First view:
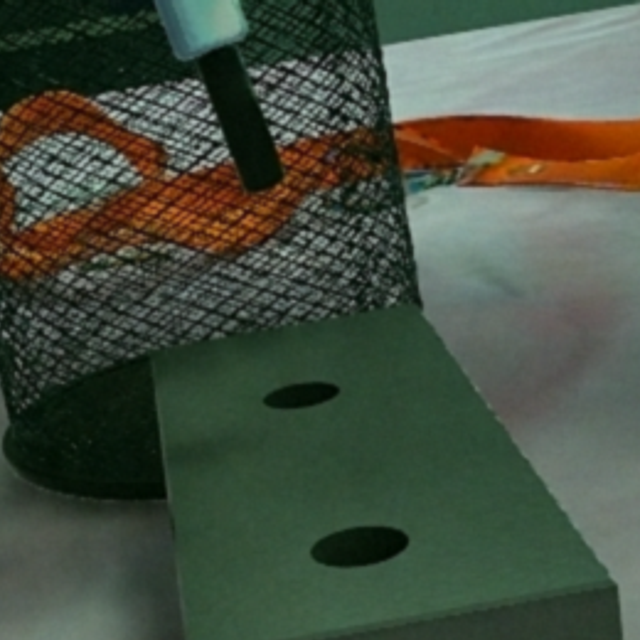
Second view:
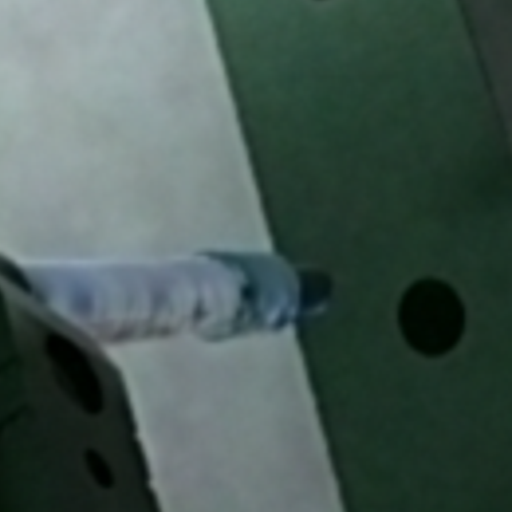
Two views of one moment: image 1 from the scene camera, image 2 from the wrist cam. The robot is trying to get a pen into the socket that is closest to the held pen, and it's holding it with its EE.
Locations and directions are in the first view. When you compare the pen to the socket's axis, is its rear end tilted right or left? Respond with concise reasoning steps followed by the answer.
Leading end at (267, 188)
20 mm back along its center line: (212, 43)
If it were straight, that would be at (243, 35)
The difference has a component of 32.4 px left
At about 7.77 px/mm, that's 32.4 / 7.77 = 4.2 mm
Its rear end leans asin(4.2 / 20) = 12° that way, so its leading end points right
So: Left

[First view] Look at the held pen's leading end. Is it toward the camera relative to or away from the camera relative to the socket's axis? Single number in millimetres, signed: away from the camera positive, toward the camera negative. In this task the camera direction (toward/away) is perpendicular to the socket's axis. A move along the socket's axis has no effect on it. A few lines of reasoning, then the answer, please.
The first view: leading end at (267, 188), socket at (301, 395)
The second view: leading end at (314, 288), socket at (431, 316)
Let g be the gap along the axis, d the offset away from the first view's camera, and s the offset to the right in the first view
s ≈ -0.2 mm
In the first view it looks 27.6 mm out along the axis: 0.95 g + 0.31 d = 27.6
In the second view it looks -2.4 mm across the axis (down is positive): 0.95 d + 0.31 s = -2.4
Solving: g = 29.9 mm, d = -2.5 mm
So: -2.5

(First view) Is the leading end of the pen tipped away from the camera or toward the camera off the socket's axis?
Toward
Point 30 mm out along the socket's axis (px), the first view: (268, 183)
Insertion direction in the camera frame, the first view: [0.15, 0.92, 0.35]
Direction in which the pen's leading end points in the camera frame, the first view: [0.36, 0.91, 0.21]
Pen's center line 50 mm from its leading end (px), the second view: (163, 298)
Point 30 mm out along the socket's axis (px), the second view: (316, 307)
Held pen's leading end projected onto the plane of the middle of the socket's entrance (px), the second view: (427, 299)
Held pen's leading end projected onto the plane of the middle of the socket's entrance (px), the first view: (300, 401)

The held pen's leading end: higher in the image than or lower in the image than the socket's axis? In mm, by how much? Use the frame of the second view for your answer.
Higher, 2.4 mm

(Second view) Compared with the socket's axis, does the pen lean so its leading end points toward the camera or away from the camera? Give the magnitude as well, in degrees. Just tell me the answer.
Away, 14°

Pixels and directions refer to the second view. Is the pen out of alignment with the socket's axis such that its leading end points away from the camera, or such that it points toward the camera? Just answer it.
Away
